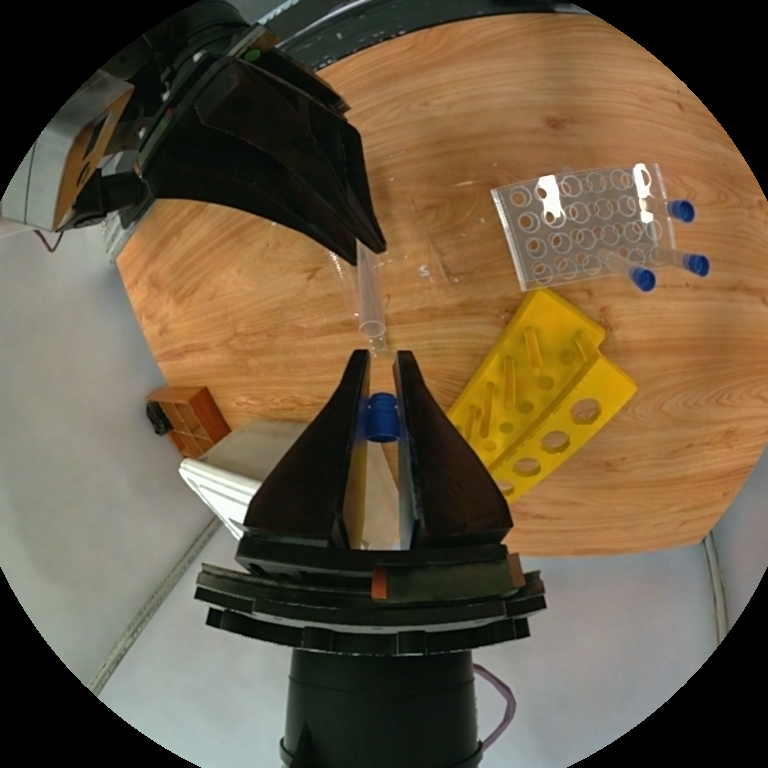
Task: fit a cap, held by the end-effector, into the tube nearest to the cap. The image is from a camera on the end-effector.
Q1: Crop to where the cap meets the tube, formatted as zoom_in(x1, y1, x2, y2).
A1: zoom_in(260, 240, 490, 470)
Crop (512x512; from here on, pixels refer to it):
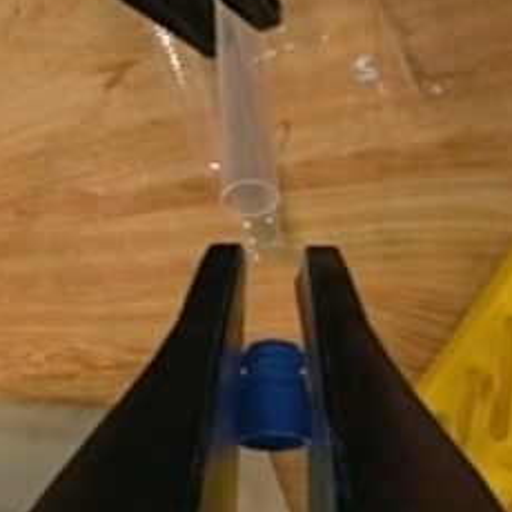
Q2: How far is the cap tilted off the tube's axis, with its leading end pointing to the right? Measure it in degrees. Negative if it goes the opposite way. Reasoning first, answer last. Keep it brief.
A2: Leading end at (273, 348)
10 mm back along its center line: (273, 404)
If it were straight, that would be at (277, 403)
The difference has a component of 4.1 px to the left
At about 5.98 px/mm, that's 4.1 / 5.98 = 0.7 mm
Its tail end leans asin(0.7 / 10) = 4° that way, so its leading end points to the right
Answer: 4
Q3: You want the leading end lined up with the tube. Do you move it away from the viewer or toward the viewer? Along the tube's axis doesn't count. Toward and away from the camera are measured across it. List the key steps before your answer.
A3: Leading end at (273, 348), tube at (250, 199)
Gap along the axis ≈ 35.2 mm
Pushed straight in, it lands at (260, 185)
Its miss has a component of 12.8 px toward the viewer
Scale that way ≈ 2.95 px/mm
Offset = 12.8 / 2.95 = 4.3 mm
Answer: Away
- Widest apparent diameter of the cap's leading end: 63 px
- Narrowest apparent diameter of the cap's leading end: 24 px
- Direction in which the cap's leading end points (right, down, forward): [-0.01, -0.91, 0.42]
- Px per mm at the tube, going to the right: 4.9
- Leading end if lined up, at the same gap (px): (261, 359)
